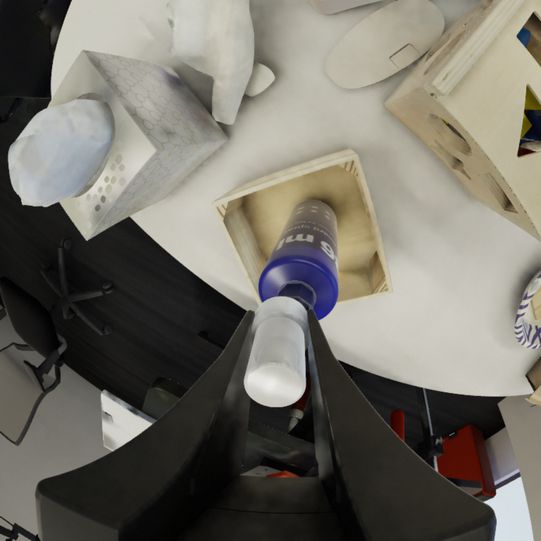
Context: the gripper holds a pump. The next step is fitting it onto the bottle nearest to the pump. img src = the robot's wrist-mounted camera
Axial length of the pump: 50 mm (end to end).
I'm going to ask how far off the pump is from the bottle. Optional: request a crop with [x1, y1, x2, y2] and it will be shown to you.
[160, 220, 380, 440]
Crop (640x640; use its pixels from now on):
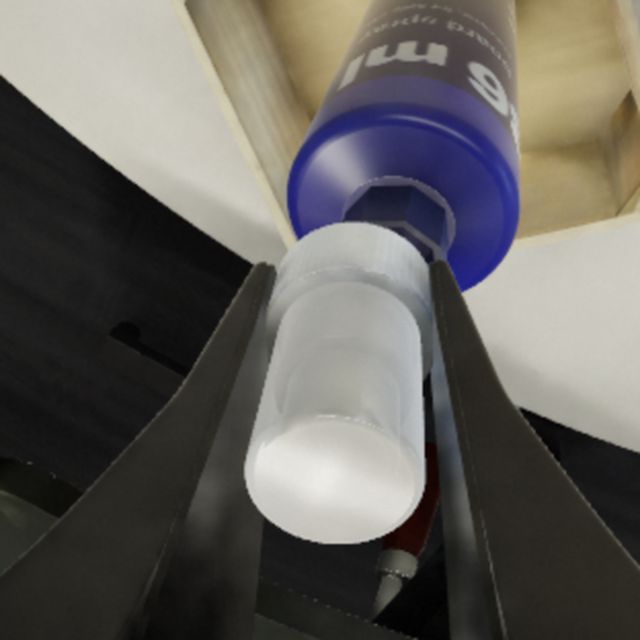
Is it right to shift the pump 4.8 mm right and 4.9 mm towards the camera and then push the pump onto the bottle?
No. That move goes the wrong way. Tilt the pump's tail end 5° left and 13° away from the camera, pivoting on its leading end. Shift the pump 4.8 mm right and 4.9 mm away from the camera. Then slide it straight on.
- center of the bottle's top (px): (388, 266)
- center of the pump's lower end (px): (353, 295)
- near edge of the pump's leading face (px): (369, 223)
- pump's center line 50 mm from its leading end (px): (333, 483)
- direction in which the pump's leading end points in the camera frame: [0.08, -0.29, 0.95]
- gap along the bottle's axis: 17.1 mm
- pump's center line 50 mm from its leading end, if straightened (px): (286, 531)
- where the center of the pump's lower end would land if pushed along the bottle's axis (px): (369, 240)
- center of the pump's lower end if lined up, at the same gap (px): (375, 323)
